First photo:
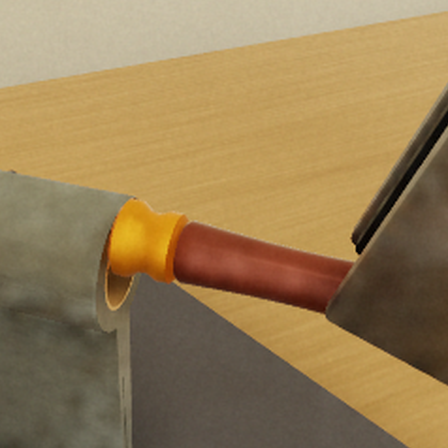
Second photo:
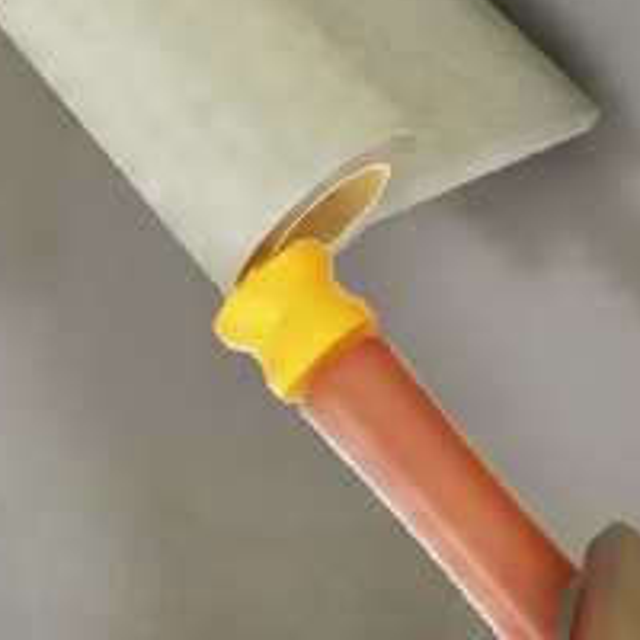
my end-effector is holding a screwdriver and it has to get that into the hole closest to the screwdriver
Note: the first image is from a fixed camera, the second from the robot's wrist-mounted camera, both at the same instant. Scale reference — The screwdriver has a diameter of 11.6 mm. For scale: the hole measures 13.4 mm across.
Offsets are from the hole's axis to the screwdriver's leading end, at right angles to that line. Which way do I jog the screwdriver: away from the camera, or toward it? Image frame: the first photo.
away
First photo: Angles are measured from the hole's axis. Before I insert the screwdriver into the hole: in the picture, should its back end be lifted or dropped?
Lifted
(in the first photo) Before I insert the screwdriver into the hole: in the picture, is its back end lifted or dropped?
Dropped
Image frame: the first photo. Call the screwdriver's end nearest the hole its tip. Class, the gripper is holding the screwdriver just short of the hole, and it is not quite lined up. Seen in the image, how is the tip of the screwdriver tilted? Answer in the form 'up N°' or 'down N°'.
up 1.5°
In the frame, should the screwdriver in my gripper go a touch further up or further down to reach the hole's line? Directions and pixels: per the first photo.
down
